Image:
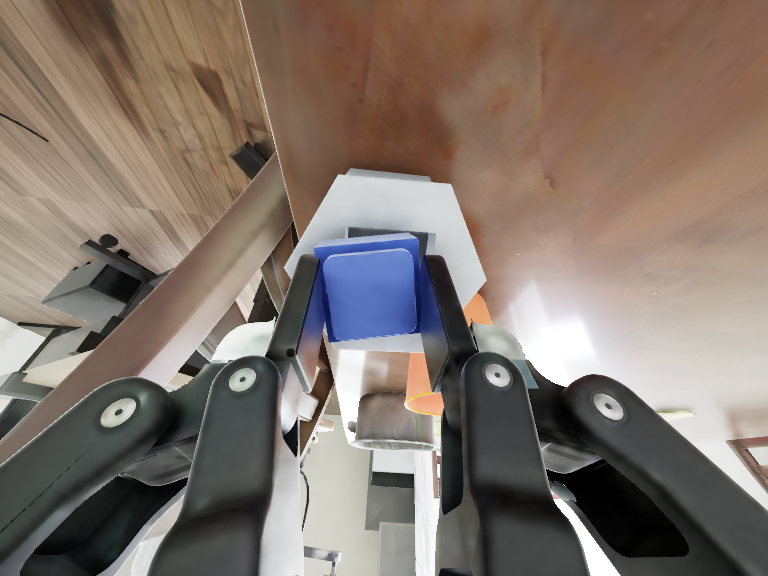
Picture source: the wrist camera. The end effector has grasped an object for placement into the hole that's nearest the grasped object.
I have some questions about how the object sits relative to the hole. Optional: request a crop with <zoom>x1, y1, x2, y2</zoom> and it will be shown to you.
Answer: <zoom>240, 150, 450, 360</zoom>
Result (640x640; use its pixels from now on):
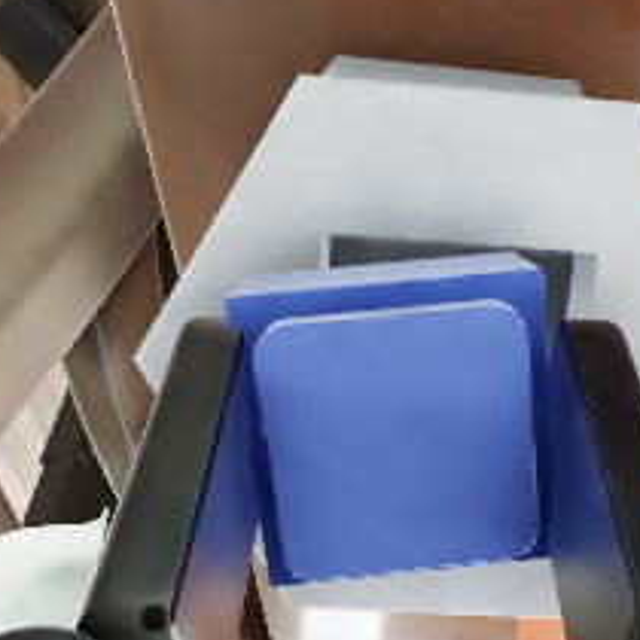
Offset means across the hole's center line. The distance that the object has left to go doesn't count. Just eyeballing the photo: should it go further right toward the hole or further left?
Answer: It should go further right.
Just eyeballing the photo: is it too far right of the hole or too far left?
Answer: It's too far left.
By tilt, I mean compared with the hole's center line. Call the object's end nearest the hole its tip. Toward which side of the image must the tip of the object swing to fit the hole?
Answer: Right
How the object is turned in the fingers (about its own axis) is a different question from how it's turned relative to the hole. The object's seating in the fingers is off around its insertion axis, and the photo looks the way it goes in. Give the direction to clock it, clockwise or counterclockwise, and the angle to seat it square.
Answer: clockwise, 7°
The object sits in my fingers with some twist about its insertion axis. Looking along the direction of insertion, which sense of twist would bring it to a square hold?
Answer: Clockwise
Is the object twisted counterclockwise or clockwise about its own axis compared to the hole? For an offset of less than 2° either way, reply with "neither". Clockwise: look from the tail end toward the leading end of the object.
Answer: Counterclockwise
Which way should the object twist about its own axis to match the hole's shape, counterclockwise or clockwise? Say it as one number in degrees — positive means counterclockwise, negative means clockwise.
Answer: -9
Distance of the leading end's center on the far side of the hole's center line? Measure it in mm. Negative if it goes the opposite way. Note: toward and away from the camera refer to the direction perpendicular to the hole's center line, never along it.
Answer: +0.1
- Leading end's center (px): (396, 389)
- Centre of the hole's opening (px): (450, 379)
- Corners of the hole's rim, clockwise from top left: (320, 233), (599, 253), (565, 508), (312, 495)
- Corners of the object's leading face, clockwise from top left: (252, 275), (513, 250), (527, 493), (288, 518)
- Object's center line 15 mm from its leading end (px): (399, 423)
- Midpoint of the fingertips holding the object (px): (405, 377)
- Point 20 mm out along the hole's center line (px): (460, 428)
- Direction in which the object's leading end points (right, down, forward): [-0.07, -0.28, 0.96]
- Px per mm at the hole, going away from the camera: 7.5
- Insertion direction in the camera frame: [-0.04, -0.31, 0.95]
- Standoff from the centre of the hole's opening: 2.8 mm
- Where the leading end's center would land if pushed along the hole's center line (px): (397, 384)
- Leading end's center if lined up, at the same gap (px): (451, 384)
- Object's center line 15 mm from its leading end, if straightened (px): (395, 428)
